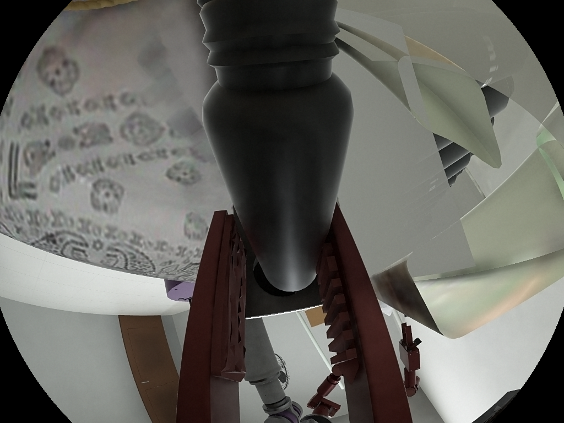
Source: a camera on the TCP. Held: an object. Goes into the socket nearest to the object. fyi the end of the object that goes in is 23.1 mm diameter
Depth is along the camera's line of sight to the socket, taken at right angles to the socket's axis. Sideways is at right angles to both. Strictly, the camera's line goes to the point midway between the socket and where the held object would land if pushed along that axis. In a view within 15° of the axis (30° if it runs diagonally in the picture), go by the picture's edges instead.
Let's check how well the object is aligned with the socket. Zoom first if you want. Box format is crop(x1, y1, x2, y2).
crop(160, 50, 490, 380)
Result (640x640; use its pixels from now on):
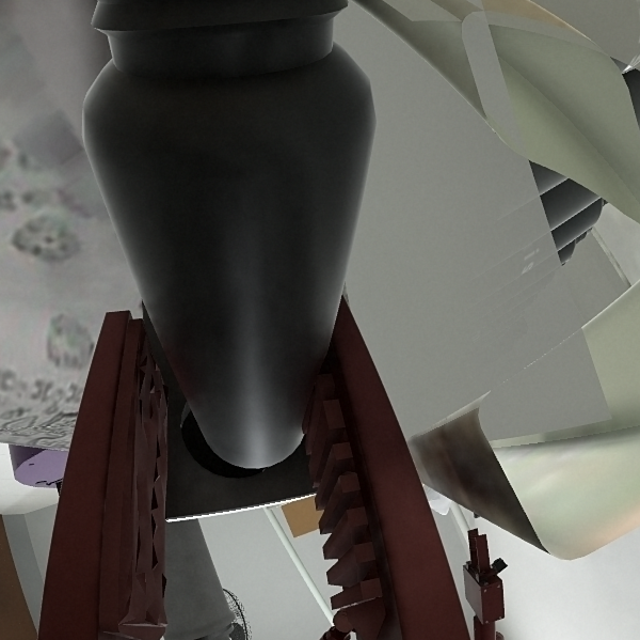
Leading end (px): [254, 419]
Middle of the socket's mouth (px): [235, 424]
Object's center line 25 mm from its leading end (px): [250, 367]
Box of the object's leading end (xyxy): [202, 372, 306, 469]
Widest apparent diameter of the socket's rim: 107 px
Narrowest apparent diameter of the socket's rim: 102 px
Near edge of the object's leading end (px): [228, 463]
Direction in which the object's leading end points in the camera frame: [0.06, 0.57, 0.82]
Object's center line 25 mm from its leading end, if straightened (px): [281, 376]
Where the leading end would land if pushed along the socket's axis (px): [250, 424]
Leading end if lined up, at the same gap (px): [238, 419]
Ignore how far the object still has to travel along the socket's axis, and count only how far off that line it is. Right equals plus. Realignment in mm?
-3 mm
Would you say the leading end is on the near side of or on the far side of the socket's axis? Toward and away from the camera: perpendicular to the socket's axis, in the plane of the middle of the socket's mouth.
Far side
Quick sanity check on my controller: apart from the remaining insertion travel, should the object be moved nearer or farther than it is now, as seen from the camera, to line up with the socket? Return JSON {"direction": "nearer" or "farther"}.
{"direction": "nearer"}
